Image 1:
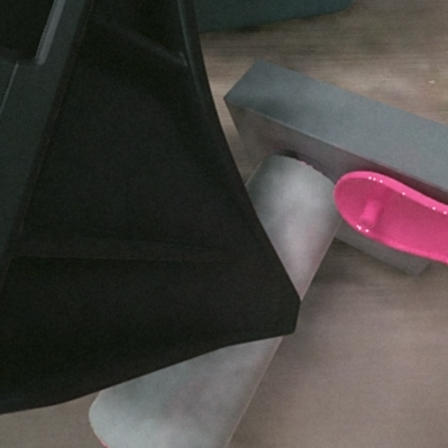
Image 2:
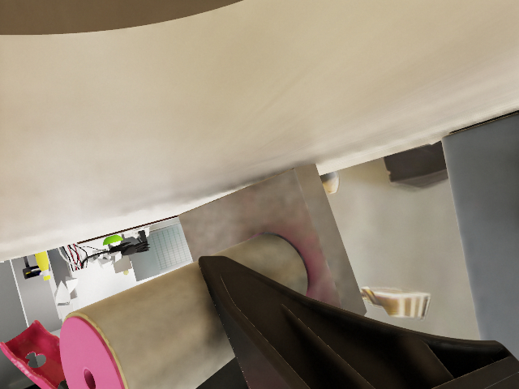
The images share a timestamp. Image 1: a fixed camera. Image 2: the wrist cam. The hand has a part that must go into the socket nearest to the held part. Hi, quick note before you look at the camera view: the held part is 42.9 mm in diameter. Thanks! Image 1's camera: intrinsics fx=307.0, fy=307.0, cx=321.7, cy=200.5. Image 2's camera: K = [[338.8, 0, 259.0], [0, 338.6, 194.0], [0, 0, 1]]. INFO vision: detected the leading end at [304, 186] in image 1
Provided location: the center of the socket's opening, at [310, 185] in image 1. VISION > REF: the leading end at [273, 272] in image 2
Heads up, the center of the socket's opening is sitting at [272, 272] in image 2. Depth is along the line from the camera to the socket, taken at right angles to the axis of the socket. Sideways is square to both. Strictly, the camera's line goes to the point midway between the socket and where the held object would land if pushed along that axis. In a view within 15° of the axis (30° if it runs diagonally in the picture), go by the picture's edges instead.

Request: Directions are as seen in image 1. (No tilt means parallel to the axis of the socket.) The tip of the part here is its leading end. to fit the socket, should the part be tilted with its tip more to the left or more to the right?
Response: right
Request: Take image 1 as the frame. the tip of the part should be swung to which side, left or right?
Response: right
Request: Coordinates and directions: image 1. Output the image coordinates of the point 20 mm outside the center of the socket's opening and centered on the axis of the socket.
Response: [286, 222]
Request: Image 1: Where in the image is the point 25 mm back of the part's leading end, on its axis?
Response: [276, 234]
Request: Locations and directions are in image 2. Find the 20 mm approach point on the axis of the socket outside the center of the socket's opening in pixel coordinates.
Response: [250, 285]
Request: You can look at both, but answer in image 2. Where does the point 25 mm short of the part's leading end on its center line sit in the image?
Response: [244, 289]
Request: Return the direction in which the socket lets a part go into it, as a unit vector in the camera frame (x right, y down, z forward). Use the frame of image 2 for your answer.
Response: [0.57, -0.16, 0.80]
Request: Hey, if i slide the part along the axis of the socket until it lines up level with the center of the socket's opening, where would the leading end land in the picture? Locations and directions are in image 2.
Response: [275, 271]
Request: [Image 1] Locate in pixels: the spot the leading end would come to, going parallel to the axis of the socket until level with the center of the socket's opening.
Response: [306, 183]
